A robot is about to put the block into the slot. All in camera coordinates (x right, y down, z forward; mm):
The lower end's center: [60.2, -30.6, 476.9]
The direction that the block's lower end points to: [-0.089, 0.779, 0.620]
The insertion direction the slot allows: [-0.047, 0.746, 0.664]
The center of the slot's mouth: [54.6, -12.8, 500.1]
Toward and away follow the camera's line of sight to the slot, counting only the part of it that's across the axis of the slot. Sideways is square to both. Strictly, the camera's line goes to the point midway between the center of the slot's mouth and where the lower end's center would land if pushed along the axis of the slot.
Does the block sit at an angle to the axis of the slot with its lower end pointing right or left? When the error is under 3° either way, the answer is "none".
none
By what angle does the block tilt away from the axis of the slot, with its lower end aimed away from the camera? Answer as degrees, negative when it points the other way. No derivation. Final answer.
-4
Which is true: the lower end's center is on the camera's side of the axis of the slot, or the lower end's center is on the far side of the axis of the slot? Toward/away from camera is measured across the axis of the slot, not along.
camera's side
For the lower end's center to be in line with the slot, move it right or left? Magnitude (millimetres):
left, 5.3 mm
